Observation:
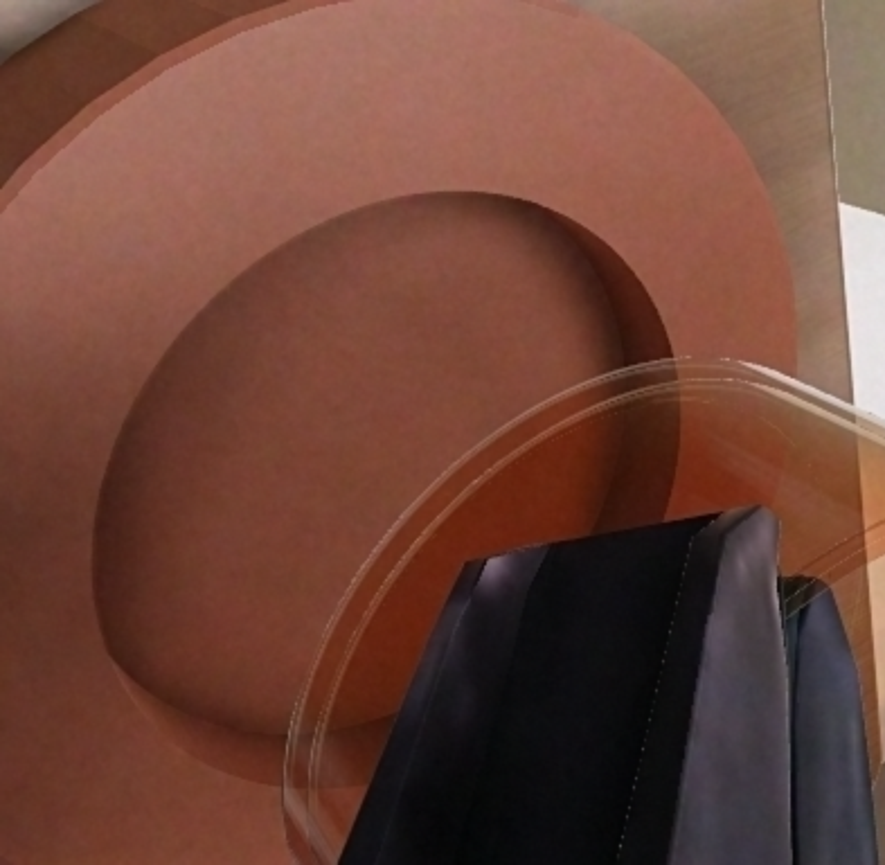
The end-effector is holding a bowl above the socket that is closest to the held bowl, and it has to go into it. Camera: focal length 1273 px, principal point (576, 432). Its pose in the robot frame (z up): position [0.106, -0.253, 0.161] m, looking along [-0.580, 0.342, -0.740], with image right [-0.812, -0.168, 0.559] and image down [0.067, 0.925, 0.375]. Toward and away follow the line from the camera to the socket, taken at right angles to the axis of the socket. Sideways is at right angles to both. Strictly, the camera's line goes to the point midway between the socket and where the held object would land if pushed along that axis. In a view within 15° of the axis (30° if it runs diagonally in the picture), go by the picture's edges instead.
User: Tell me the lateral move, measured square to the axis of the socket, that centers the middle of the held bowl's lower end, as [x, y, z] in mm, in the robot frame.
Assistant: [5.5, -5.4, 0.0]

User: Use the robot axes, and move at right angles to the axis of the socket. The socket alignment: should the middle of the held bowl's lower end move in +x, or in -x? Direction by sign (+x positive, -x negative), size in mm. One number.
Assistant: 5.5
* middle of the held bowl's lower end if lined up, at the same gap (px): (575, 644)

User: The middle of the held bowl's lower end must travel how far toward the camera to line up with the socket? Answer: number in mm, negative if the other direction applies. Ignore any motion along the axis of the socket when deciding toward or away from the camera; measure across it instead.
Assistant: 7.7

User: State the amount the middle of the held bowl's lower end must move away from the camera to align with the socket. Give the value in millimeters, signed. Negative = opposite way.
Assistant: -7.7
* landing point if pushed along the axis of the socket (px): (456, 543)

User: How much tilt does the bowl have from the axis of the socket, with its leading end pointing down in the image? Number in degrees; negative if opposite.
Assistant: -1

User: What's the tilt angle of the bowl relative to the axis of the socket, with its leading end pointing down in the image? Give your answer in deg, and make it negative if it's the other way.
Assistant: -1

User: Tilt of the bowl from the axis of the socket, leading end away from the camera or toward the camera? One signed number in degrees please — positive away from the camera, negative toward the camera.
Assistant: -1

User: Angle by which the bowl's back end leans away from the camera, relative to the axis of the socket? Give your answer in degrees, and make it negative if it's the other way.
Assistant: 1
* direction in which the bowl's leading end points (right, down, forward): [-0.56, -0.39, 0.73]

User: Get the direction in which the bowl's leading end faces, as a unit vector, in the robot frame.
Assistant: [0.00, -0.02, -1.00]

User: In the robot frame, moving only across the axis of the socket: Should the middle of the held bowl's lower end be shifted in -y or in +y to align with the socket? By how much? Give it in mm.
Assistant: -y, 5.4 mm
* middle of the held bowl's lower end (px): (606, 678)
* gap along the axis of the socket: 34.7 mm
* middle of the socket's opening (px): (425, 511)
